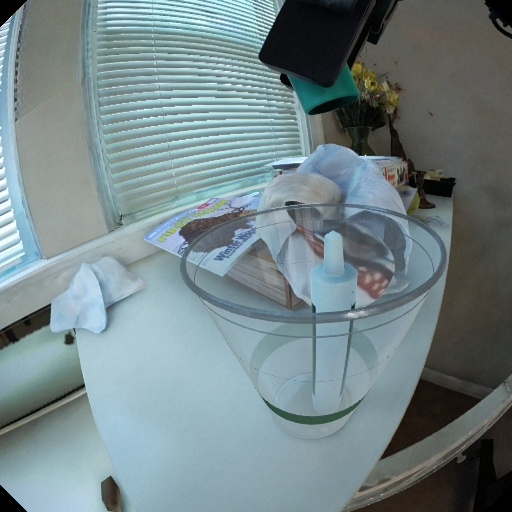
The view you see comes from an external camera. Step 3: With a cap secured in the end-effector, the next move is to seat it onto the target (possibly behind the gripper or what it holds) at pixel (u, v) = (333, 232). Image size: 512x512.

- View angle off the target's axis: 70°
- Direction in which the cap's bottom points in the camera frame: [0.32, 0.91, 0.25]
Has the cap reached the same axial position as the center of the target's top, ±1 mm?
No
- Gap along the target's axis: 41.9 mm
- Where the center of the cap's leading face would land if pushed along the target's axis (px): (342, 234)
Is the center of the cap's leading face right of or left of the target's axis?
Right
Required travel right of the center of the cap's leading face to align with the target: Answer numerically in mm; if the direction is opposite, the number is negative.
-3.4
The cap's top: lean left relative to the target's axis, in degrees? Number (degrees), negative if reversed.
13
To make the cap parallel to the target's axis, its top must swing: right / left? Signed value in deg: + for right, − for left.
13
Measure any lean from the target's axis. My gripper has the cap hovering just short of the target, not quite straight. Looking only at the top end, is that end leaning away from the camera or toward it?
Away from the camera.
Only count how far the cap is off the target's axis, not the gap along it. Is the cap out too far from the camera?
No
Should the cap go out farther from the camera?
Yes
